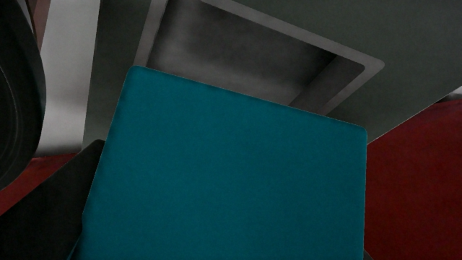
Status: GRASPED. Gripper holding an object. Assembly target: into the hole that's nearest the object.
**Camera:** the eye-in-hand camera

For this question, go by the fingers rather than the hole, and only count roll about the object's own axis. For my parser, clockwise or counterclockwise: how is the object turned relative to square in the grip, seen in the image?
counterclockwise

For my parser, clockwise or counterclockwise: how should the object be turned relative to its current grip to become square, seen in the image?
clockwise

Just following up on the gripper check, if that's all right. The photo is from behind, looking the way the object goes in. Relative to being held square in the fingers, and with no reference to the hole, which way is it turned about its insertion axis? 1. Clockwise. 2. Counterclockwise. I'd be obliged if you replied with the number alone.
2

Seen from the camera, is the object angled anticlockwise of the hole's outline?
Yes

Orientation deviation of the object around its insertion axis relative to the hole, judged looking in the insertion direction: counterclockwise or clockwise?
counterclockwise

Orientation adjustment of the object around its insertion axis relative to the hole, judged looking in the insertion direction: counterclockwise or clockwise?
clockwise

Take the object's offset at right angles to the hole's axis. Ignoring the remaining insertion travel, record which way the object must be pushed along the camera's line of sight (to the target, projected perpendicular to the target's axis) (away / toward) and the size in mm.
Away, 3.1 mm

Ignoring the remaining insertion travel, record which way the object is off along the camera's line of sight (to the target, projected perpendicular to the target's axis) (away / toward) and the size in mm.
Toward, 3.1 mm

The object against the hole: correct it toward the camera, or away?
away

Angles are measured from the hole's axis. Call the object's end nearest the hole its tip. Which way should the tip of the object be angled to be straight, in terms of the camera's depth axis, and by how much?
Away from the camera, 11°

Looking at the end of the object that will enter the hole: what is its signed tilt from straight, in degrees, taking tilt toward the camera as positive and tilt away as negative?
11°
